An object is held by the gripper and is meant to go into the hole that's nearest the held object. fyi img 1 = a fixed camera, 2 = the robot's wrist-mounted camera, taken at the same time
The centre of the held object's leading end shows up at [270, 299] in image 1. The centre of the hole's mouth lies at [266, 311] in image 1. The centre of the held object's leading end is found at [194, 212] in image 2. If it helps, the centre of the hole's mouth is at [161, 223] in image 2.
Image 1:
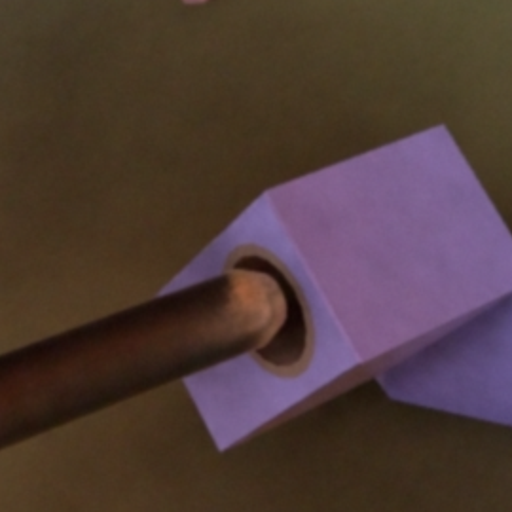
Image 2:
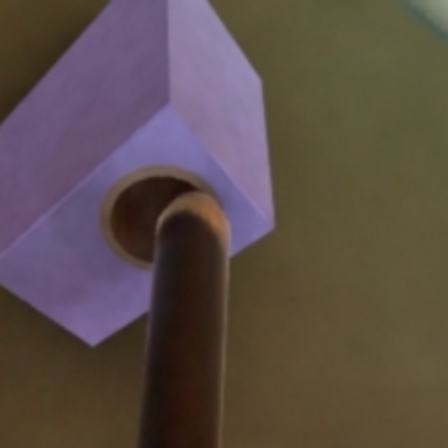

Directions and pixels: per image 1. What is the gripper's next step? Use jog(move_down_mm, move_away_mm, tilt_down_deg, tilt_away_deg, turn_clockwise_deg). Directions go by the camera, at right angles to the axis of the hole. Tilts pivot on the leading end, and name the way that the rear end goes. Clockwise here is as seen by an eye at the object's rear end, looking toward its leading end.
jog(1.3, 7.0, 2, -4, 0)
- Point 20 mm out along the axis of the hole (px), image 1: [158, 358]
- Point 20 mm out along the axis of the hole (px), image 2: [163, 320]
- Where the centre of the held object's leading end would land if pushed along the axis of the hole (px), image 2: [193, 197]
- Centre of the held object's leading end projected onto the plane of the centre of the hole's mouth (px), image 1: [287, 291]
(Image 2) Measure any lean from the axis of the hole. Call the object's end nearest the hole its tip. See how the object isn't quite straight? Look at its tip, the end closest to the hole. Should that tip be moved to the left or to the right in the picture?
Left
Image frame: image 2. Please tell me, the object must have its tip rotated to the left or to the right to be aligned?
To the left.
